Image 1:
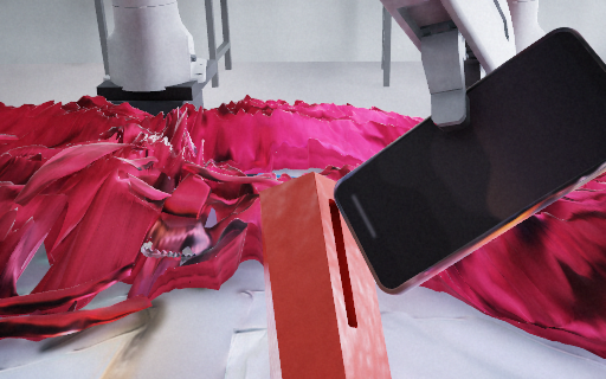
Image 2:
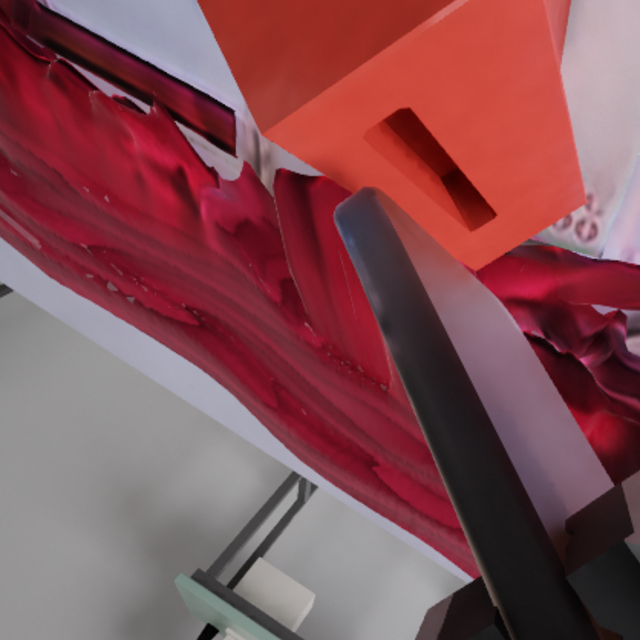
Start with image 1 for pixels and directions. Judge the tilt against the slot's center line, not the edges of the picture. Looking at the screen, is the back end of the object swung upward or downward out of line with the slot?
upward
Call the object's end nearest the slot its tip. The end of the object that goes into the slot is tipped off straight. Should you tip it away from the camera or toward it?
away
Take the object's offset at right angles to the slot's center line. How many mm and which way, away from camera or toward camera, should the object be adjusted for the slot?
10.8 mm away from the camera.
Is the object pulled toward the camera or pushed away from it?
pulled
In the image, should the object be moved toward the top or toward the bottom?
Bottom
